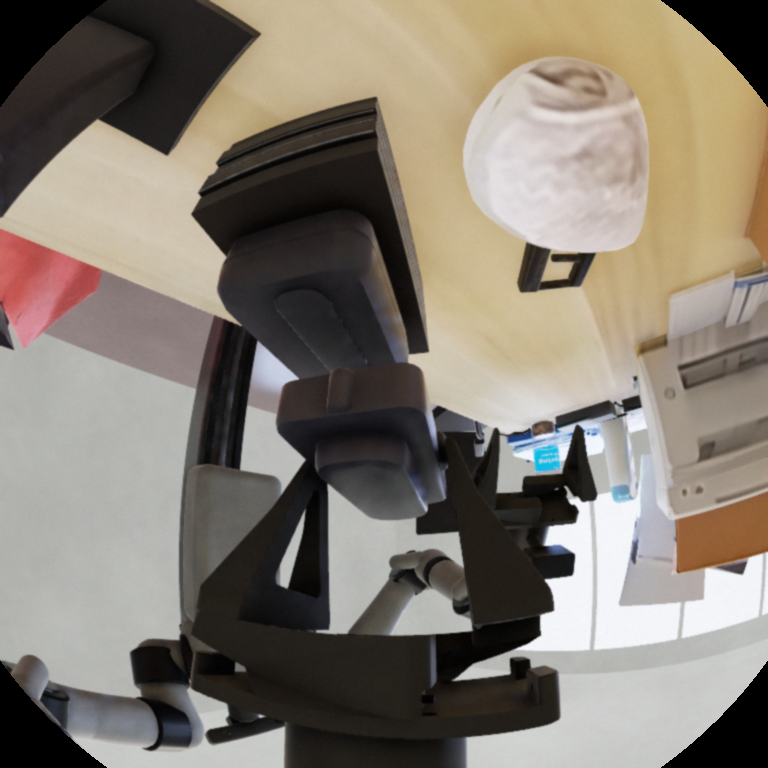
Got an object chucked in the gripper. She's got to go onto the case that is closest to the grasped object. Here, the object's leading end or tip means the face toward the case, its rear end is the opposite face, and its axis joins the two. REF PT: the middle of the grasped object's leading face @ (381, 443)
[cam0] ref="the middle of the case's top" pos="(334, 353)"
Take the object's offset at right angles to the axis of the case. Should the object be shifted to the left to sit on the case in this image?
Yes

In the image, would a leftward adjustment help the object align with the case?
Yes

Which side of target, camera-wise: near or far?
Near.

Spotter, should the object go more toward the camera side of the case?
No

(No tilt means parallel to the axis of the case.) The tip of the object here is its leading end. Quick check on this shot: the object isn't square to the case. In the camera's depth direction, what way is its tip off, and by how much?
Away from the camera, 13.8°

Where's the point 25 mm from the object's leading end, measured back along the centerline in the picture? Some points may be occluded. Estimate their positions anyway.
(382, 498)

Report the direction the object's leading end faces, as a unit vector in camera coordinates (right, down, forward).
[-0.02, -0.80, 0.60]

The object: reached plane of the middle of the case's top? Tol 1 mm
No

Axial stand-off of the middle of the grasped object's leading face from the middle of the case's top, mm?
46 mm

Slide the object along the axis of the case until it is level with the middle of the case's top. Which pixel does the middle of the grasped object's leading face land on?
(380, 350)

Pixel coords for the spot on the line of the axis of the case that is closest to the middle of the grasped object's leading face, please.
(330, 444)
